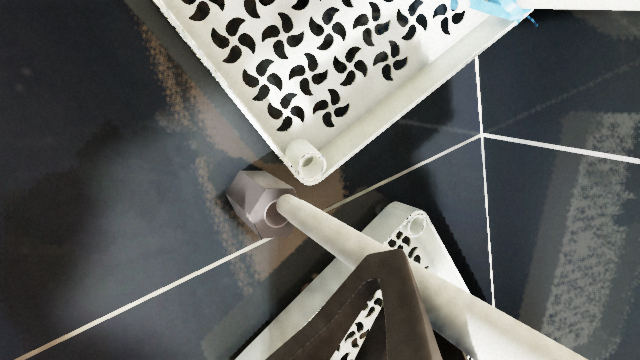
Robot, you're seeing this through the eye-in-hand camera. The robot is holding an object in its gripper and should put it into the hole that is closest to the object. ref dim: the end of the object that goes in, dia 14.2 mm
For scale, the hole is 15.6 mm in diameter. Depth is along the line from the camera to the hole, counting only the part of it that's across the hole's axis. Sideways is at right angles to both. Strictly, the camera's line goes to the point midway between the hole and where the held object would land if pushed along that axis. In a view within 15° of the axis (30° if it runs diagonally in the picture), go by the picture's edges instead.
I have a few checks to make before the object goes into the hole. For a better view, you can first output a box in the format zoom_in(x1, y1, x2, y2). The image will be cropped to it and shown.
zoom_in(240, 150, 340, 250)
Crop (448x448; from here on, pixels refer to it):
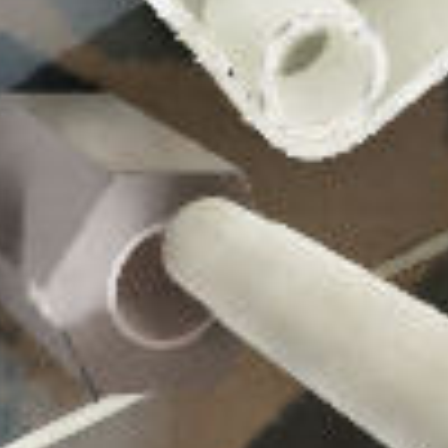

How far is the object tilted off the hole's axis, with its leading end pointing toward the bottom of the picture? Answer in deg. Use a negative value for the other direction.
1

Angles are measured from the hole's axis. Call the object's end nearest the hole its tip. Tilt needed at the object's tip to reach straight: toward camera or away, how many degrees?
Toward, 4°

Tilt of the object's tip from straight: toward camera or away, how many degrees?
Away, 4°
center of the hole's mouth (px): (170, 284)
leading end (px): (205, 243)
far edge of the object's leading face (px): (240, 268)
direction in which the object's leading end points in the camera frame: [-0.45, -0.19, 0.87]
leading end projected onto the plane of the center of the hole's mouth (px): (203, 241)
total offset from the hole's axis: 7.1 mm
